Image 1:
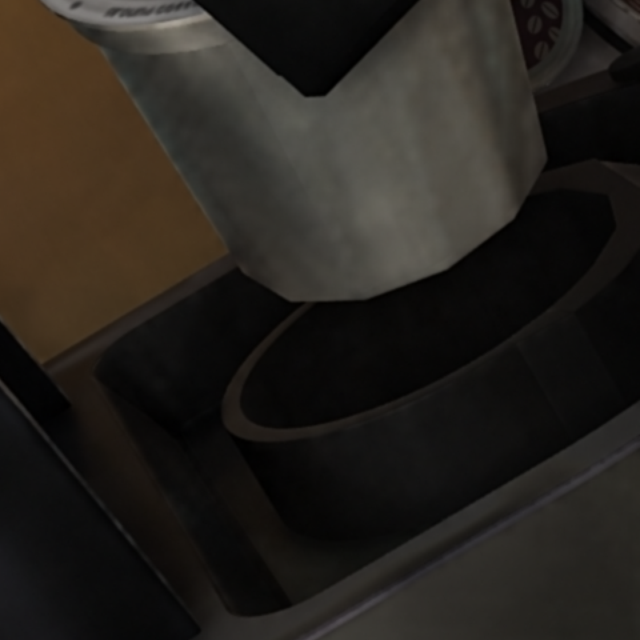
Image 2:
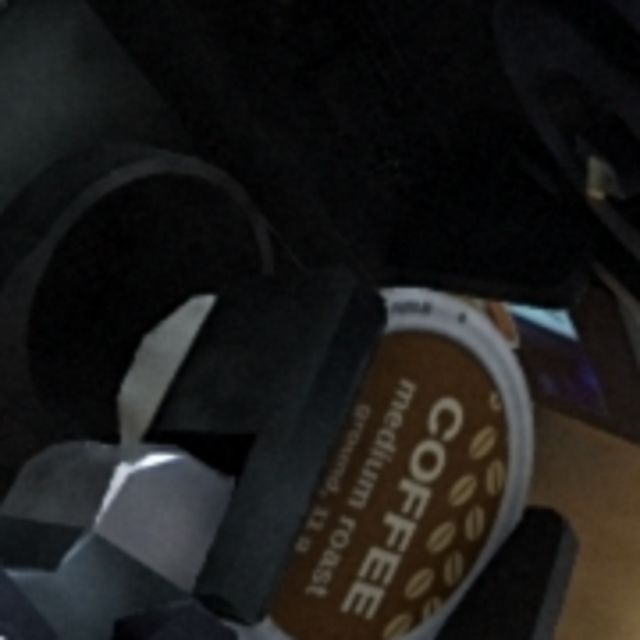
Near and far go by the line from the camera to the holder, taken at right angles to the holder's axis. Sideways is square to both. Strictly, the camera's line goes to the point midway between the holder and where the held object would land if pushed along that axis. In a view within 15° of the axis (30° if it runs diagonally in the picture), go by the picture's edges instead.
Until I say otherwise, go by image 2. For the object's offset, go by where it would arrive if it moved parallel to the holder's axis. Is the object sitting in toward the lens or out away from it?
out
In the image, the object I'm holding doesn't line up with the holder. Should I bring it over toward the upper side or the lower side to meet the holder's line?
upper
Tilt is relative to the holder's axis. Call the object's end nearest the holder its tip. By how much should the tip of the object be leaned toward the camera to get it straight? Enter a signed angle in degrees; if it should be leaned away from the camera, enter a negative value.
15.1°
